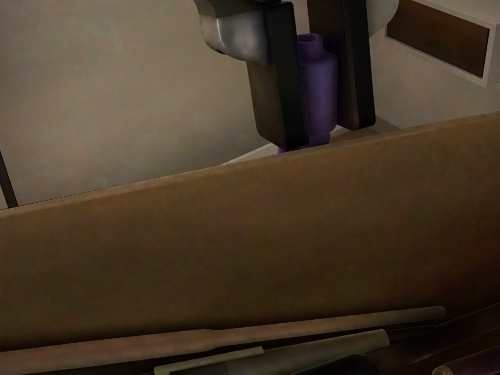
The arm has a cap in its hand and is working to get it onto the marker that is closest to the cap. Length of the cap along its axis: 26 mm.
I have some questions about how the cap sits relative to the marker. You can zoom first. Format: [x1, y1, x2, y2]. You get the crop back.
[210, 0, 430, 220]
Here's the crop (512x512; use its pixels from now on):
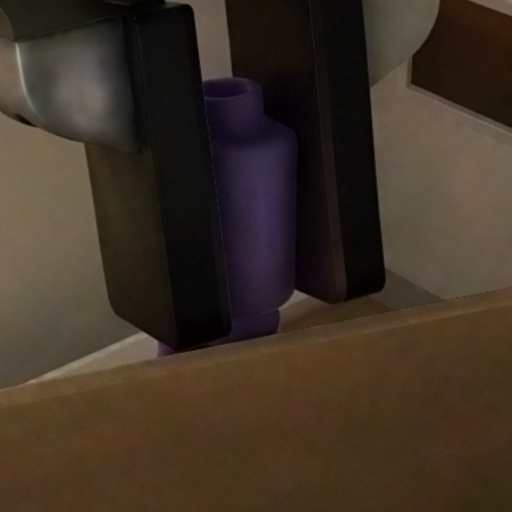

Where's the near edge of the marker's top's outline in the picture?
(218, 347)

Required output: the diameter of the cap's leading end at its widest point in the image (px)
129

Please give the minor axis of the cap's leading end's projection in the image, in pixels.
55

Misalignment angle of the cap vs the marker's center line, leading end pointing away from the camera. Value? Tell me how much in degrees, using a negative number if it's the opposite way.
-7

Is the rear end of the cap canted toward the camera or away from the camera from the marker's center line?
away

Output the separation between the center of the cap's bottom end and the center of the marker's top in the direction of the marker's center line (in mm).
7.4

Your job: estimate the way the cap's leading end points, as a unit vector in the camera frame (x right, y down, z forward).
[0.09, 0.86, 0.50]

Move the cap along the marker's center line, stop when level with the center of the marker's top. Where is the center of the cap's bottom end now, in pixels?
(228, 343)

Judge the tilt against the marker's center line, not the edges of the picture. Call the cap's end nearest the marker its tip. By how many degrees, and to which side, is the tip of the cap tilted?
5° to the right

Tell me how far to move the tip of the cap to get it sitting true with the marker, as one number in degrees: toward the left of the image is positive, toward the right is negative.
5°

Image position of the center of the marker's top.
(220, 313)

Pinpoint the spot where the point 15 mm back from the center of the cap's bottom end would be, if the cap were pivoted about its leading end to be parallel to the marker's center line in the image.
(235, 185)

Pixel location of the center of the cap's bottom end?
(230, 293)

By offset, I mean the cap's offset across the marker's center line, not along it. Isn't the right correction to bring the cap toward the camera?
No

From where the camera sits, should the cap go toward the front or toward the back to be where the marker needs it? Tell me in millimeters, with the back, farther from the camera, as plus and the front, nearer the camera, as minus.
+6.8 mm

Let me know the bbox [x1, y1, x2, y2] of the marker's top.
[160, 281, 281, 346]
